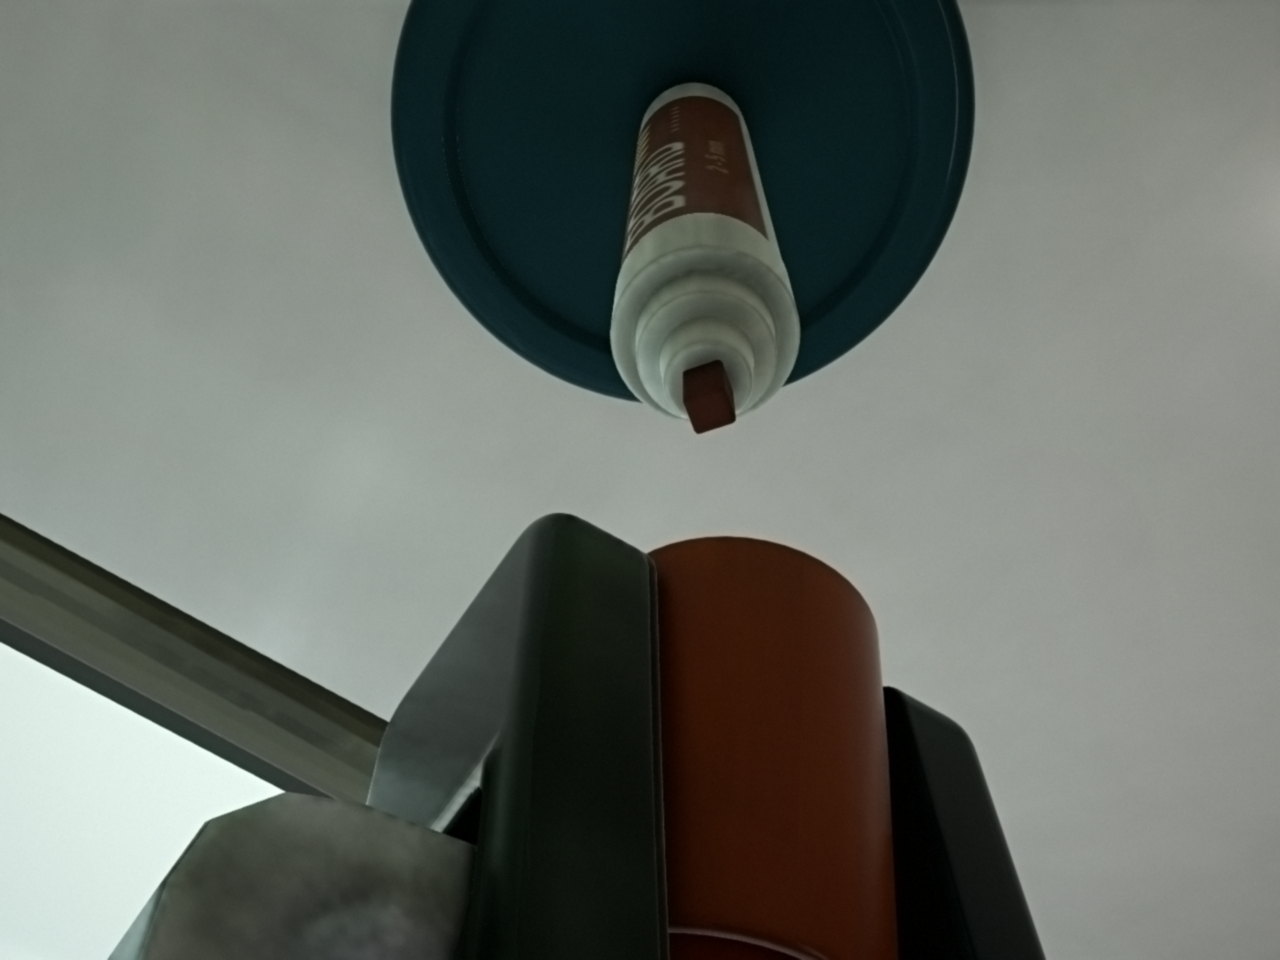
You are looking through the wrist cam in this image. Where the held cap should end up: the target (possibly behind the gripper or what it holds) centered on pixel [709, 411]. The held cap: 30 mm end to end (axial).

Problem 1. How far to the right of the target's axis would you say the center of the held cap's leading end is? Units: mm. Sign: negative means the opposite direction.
+0.7
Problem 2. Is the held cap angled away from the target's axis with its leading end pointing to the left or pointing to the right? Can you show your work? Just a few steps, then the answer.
Leading end at x=734, y=636
20 mm back along its center line: x=708, y=921
If it were straight, that would be at x=751, y=858
The difference has a component of 48.3 px to the left
At about 19.59 px/mm, that's 48.3 / 19.59 = 2.5 mm
Its back end leans asin(2.5 / 20) = 7° that way, so its leading end points to the right
So: right
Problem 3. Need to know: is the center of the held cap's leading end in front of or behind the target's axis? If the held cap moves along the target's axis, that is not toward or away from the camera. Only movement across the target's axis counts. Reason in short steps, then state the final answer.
Leading end at x=734, y=636, target at x=709, y=411
Gap along the axis ≈ 26.8 mm
Pushed straight on, it lands at x=721, y=456
Its miss has a component of 45.9 px away from the viewer
Scale that way ≈ 11.09 px/mm
Offset = 45.9 / 11.09 = 4.1 mm
So: behind
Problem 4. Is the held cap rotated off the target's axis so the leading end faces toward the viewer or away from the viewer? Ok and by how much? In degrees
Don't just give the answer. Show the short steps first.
If it were straight, the held cap would be seen about 34° from end-on
It's seen about 48° from end-on
Its back end leans 48 - 34 = 14° away from the viewer, so its leading end points toward the viewer
So: 14 degrees toward
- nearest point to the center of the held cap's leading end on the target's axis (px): x=720, y=581
